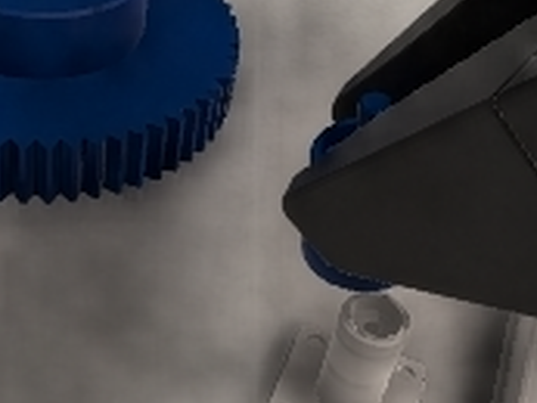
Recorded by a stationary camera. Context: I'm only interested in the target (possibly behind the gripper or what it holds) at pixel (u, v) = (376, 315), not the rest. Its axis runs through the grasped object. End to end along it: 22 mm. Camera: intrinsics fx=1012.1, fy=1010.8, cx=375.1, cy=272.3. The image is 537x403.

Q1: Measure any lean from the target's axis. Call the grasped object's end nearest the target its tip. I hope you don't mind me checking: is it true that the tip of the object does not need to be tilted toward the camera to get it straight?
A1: No
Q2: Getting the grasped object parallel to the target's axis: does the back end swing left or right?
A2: right
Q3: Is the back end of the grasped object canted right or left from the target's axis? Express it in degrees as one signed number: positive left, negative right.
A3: 9
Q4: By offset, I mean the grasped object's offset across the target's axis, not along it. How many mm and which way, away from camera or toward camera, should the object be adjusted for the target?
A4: 6 mm toward the camera.
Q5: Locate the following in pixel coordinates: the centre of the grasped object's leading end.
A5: (362, 249)
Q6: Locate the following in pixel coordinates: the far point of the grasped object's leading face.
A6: (376, 209)
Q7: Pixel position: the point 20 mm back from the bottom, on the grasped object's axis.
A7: (375, 113)
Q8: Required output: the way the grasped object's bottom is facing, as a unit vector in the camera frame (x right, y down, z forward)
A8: [-0.08, 0.68, 0.73]
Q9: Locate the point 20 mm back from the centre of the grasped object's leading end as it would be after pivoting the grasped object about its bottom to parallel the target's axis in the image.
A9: (406, 115)
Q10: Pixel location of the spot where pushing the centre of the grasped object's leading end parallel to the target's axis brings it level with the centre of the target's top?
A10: (355, 268)
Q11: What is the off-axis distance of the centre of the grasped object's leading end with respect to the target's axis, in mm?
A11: 7 mm
